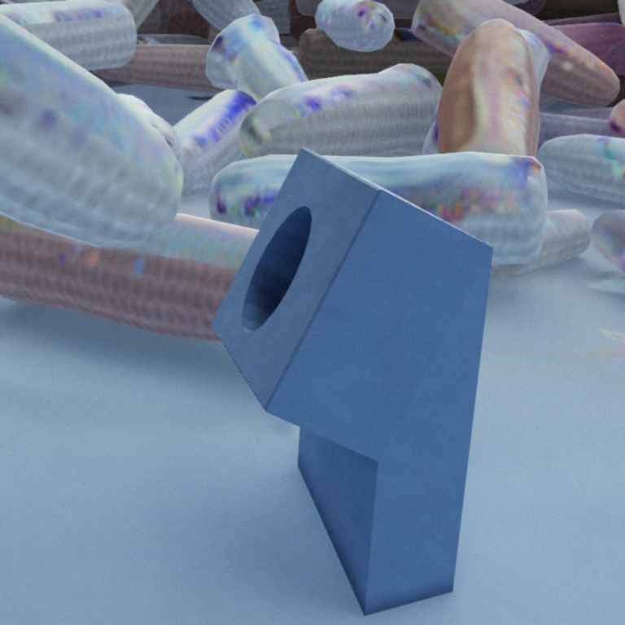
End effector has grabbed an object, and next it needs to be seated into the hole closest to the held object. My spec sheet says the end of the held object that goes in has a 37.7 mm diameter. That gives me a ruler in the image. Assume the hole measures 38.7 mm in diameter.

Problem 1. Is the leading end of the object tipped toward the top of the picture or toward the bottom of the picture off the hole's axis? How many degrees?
4° down
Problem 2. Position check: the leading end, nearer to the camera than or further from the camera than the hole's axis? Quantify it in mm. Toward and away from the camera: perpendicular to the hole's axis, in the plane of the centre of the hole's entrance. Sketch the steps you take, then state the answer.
Leading end at [169, 213], hole at [275, 268]
Gap along the axis ≈ 33.6 mm
Pushed straight in, it lands at [275, 264]
Its miss has a component of 1.9 px further from the camera
Scale that way ≈ 0.99 px/mm
Offset = 1.9 / 0.99 = 1.9 mm
Answer: 1.9 mm further
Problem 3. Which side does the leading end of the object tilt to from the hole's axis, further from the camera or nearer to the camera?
further
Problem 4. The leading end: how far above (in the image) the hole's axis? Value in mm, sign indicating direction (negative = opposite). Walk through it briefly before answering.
Leading end at [169, 213], hole at [275, 268]
Gap along the axis ≈ 33.6 mm
Pushed straight in, it lands at [275, 264]
Its miss has a component of 3.5 px toward the top of the picture
Scale that way ≈ 3.56 px/mm
Offset = 3.5 / 3.56 = 1.0 mm
Answer: +1.0
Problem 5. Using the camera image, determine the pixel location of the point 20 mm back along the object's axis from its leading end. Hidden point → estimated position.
[107, 177]
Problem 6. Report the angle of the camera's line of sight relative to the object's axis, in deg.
71
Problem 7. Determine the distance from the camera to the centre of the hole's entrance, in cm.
36.6 cm
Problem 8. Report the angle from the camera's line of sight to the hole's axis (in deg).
74
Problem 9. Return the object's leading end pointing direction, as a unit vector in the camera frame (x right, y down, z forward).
[0.77, 0.44, 0.45]
